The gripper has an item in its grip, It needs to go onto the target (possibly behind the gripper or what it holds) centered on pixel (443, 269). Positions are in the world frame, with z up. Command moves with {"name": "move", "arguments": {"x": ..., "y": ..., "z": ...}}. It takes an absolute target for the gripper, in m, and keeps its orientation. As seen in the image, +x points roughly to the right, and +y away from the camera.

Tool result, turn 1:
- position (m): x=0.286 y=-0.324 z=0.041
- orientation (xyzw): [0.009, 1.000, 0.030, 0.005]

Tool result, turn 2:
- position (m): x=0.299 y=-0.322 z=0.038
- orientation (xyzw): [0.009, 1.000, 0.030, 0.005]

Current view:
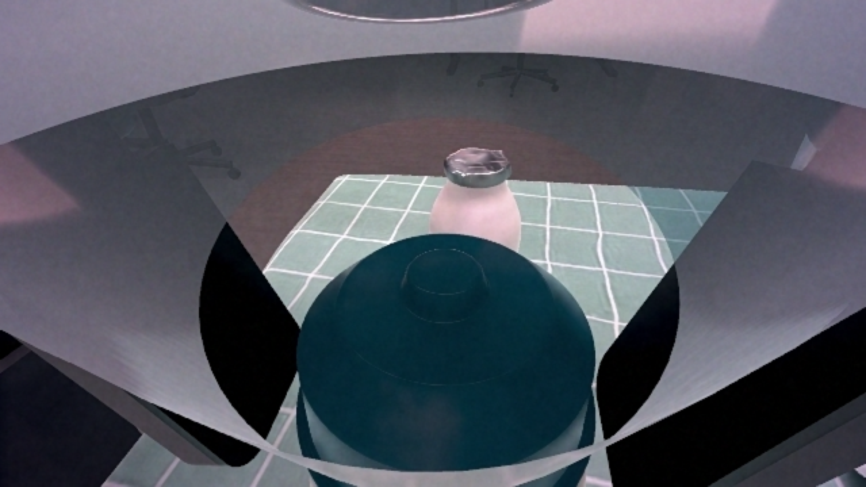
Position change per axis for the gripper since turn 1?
x=0.013 y=0.002 z=-0.003
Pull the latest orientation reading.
[0.009, 1.000, 0.030, 0.005]
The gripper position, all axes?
x=0.299 y=-0.322 z=0.038
